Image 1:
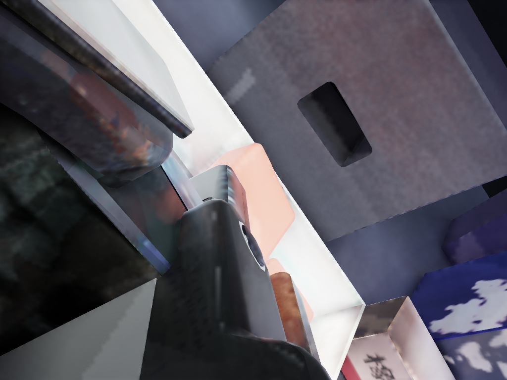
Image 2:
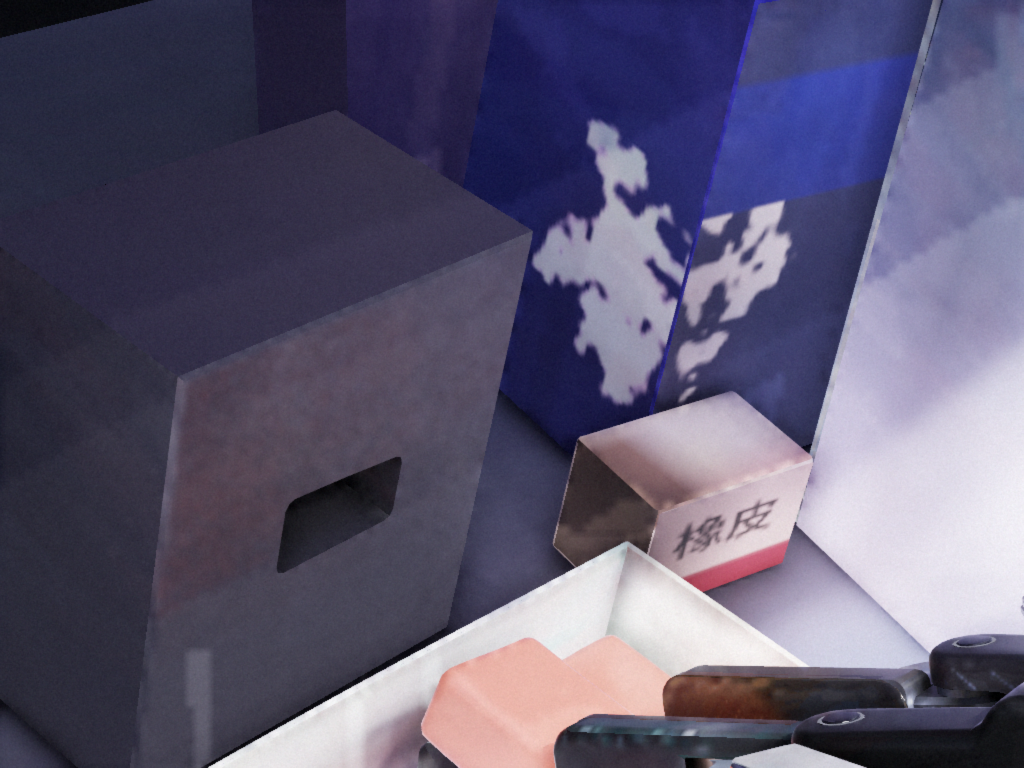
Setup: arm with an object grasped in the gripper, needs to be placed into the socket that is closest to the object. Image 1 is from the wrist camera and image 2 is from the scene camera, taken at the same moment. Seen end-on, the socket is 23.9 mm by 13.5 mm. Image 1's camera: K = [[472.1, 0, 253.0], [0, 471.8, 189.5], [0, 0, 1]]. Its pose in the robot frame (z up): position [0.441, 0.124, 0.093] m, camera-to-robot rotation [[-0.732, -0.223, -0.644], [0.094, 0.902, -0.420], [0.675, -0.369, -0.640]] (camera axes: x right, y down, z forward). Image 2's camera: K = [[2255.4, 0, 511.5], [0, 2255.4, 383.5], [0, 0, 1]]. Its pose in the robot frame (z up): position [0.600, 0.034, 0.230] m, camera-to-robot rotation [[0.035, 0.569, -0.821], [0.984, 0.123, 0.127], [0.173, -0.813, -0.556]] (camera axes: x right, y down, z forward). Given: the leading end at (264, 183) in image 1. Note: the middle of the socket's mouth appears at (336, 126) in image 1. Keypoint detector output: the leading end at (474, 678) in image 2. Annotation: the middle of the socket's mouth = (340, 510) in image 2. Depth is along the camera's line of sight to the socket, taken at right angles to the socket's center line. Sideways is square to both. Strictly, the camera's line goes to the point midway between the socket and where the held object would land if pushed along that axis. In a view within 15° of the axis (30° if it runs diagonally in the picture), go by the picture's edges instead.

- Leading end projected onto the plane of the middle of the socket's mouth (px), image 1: (308, 132)

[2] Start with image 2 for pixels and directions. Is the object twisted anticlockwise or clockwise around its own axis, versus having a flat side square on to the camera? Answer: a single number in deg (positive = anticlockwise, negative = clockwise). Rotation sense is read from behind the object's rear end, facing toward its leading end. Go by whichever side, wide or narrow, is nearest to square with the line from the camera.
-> 36

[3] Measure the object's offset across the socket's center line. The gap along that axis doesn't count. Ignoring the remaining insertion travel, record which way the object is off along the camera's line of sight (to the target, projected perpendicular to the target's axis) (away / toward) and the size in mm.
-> Away, 4 mm
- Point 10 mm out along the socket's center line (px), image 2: (389, 546)

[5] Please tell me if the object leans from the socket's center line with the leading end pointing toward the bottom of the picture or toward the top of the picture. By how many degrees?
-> Up, 1°

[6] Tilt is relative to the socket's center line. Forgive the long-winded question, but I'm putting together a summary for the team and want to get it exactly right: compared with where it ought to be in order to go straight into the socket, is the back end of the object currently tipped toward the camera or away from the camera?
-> Away

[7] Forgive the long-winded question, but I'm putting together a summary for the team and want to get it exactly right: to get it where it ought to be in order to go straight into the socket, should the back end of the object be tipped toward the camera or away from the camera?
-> Toward
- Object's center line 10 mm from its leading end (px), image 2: (527, 720)

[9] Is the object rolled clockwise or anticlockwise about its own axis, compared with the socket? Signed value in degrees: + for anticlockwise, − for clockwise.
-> -11

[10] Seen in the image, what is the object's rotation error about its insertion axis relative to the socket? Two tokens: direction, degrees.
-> clockwise 11

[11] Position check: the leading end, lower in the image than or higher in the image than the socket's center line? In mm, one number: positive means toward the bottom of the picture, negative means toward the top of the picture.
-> 8

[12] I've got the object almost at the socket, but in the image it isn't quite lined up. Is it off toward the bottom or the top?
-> bottom
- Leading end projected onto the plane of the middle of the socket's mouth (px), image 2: (321, 562)

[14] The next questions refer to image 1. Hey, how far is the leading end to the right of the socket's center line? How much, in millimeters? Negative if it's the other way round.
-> -5

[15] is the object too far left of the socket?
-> yes
